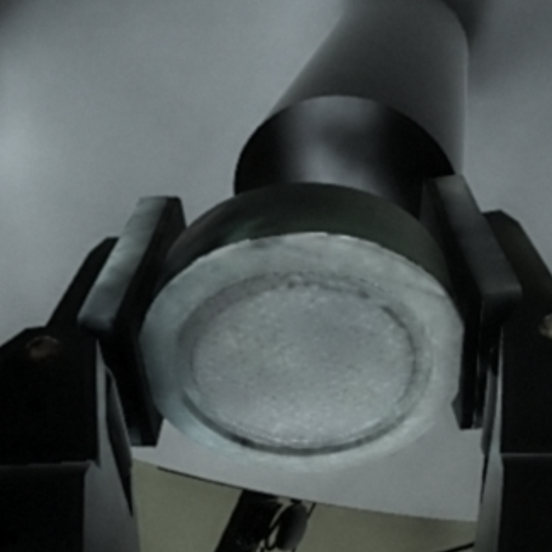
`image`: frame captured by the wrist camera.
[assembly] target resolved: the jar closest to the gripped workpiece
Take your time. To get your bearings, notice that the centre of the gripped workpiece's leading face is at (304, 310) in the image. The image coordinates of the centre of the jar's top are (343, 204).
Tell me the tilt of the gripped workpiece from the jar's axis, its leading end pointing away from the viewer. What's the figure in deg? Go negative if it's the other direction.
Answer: +5

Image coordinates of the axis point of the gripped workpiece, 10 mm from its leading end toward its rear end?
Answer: (302, 359)

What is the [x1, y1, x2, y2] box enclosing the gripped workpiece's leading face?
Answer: [157, 182, 451, 408]

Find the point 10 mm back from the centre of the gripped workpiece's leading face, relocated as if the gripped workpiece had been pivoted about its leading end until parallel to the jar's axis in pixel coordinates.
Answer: (284, 358)

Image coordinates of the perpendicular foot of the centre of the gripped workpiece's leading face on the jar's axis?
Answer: (302, 307)

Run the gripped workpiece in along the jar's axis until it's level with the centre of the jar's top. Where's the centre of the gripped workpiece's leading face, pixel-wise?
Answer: (345, 207)
